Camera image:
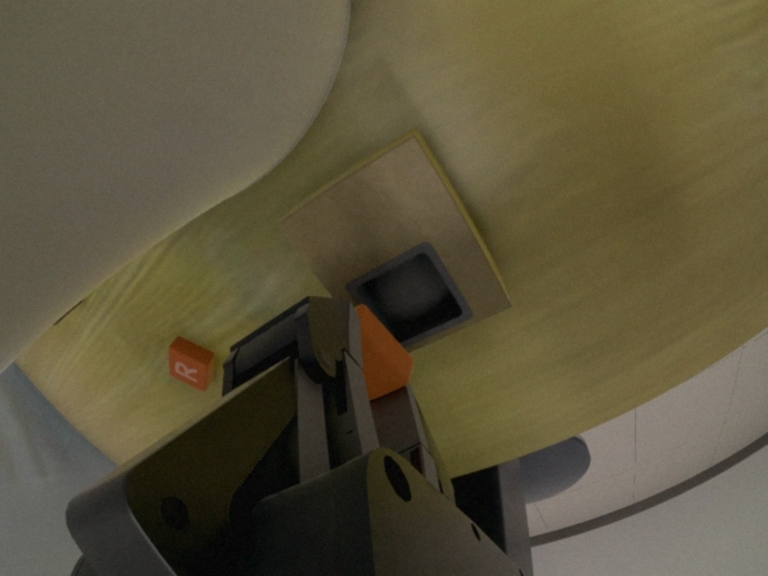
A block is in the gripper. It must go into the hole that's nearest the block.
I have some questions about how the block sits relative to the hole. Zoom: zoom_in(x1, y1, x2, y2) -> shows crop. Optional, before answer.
zoom_in(250, 190, 520, 460)
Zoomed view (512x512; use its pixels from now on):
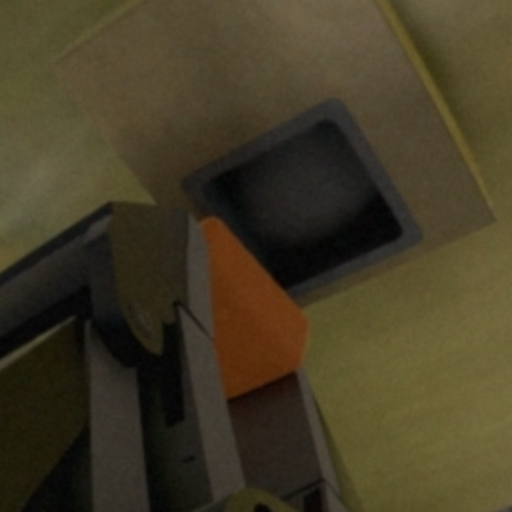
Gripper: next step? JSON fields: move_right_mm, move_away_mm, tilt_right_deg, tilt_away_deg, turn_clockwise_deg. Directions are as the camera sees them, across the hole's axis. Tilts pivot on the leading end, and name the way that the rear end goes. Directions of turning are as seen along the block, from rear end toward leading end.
{"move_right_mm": 16.4, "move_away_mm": -12.1, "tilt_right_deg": 6, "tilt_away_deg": 1, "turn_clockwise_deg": 7}
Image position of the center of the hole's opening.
(303, 211)
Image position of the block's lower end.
(209, 299)
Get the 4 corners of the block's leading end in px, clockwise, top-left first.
(109, 278), (215, 209), (314, 320), (204, 373)
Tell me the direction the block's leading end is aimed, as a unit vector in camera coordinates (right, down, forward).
[0.20, -0.47, 0.86]
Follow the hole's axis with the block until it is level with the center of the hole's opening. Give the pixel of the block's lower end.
(223, 243)
